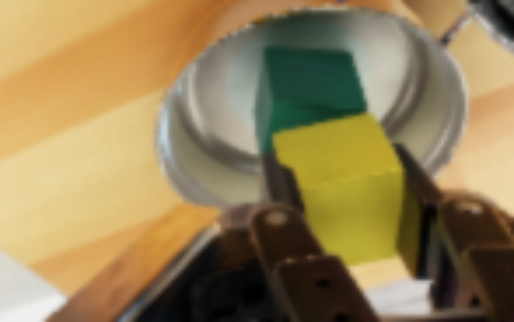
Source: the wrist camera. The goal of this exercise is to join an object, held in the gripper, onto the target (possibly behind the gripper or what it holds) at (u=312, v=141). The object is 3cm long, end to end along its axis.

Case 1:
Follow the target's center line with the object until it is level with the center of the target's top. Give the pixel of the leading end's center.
(321, 132)
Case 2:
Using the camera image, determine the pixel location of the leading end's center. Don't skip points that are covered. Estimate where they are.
(328, 163)
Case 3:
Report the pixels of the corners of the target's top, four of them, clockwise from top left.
(272, 103), (370, 108), (346, 174), (259, 171)
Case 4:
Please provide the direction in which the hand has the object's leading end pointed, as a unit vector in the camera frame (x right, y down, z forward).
[-0.07, -0.56, 0.83]
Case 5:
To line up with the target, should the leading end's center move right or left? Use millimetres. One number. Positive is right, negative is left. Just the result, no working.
-3.5
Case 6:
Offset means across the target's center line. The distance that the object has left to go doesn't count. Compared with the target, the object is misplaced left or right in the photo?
Right
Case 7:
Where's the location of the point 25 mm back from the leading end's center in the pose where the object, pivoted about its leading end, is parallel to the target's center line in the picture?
(343, 231)
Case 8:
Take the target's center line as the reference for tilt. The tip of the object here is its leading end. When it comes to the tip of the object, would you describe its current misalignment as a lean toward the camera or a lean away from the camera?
Away
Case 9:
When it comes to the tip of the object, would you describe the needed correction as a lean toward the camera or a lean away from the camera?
Toward
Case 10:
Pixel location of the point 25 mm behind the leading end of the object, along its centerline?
(346, 215)
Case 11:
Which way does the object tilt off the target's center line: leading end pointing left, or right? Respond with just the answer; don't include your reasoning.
left
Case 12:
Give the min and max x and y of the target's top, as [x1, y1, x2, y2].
[259, 103, 370, 174]
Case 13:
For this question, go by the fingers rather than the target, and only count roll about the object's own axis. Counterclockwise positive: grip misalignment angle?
+10°
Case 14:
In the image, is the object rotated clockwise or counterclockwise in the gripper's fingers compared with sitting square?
counterclockwise
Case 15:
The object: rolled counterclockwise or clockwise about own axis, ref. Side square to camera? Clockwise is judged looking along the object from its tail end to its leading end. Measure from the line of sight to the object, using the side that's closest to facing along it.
clockwise
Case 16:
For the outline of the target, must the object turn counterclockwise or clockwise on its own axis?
clockwise
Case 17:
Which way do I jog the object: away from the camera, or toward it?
away
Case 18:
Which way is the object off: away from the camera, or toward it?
toward
